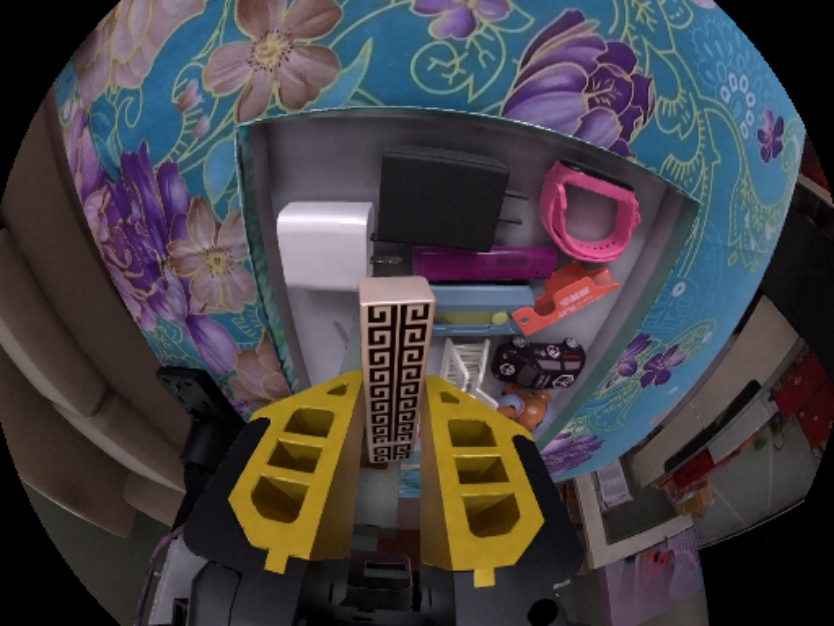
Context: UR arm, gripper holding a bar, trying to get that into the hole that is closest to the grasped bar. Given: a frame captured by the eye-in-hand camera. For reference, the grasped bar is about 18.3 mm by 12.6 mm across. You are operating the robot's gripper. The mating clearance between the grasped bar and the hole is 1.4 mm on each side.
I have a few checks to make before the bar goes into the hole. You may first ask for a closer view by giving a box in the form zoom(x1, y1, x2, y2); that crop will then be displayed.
zoom(320, 310, 490, 480)
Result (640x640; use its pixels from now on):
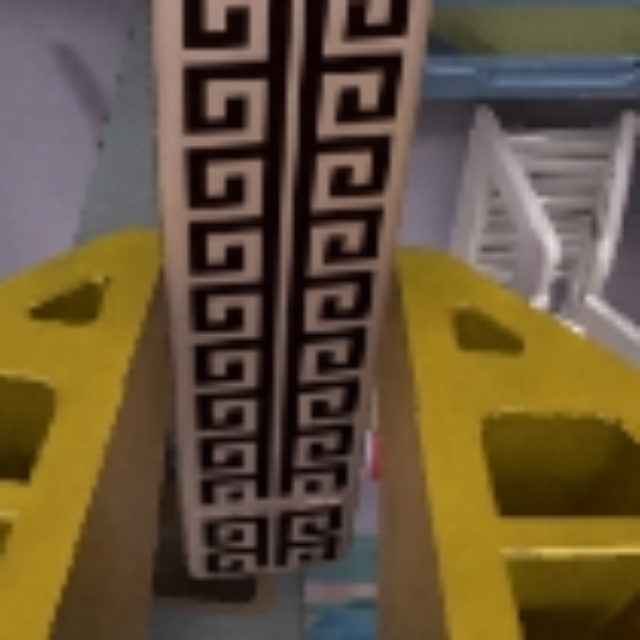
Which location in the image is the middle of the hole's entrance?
[170, 536]
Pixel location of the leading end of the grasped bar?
[260, 529]
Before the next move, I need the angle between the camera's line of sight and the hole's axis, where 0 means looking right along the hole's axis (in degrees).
23
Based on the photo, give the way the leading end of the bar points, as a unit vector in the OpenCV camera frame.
[-0.08, 0.82, 0.57]
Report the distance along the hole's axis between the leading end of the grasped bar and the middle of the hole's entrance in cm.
0.16 cm
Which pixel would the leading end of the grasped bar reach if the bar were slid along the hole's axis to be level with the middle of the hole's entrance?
[260, 535]
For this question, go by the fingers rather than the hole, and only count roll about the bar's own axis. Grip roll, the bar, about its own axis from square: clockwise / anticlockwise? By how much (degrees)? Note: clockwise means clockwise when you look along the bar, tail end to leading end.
12° anticlockwise
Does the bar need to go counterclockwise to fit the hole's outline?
No
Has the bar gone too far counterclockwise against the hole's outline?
Yes
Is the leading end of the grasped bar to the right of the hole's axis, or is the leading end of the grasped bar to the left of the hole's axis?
Right
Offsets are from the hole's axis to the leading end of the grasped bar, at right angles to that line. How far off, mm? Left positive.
-10.5 mm
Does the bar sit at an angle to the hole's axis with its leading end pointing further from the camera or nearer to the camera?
Nearer
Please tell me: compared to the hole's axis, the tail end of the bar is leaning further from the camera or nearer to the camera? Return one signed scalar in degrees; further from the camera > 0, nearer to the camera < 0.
5
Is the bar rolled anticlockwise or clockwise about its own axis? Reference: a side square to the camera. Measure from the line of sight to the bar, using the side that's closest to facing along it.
Anticlockwise
